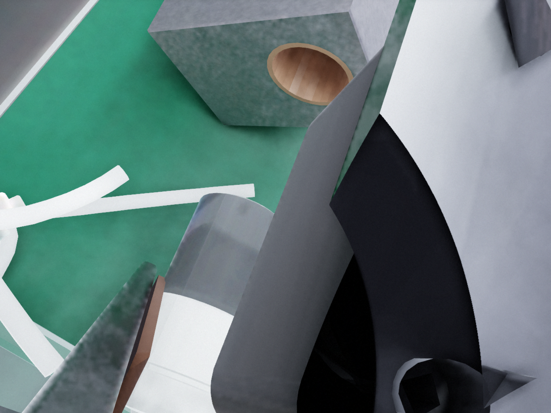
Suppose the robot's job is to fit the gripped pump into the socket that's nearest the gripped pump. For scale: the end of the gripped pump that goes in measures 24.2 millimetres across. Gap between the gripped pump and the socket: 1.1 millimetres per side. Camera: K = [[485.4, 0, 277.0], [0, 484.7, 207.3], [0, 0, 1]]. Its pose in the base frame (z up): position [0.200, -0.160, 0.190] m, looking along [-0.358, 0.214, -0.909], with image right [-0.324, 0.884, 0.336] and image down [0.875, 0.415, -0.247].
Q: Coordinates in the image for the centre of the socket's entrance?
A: (309, 76)

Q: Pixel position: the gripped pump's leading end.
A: (246, 211)

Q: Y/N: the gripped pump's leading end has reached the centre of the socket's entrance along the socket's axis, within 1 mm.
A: No

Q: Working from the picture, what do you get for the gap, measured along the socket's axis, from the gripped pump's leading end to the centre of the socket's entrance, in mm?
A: 57 mm

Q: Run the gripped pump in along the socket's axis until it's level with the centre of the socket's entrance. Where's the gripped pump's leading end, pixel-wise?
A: (310, 49)

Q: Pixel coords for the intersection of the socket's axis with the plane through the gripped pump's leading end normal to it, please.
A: (251, 228)

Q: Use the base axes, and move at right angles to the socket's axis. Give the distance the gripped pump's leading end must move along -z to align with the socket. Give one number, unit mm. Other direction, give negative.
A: 12

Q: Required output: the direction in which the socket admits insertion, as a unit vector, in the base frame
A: [-1.00, 0.00, 0.00]

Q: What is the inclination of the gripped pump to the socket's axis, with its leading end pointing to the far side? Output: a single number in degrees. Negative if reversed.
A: 4

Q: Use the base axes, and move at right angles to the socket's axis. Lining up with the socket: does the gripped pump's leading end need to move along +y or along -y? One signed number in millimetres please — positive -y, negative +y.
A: -5

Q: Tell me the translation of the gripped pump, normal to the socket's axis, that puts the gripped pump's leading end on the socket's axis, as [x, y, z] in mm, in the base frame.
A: [0.0, 5.3, -11.9]

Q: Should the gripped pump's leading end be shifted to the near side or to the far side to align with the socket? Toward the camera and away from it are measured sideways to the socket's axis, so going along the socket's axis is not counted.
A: Far side
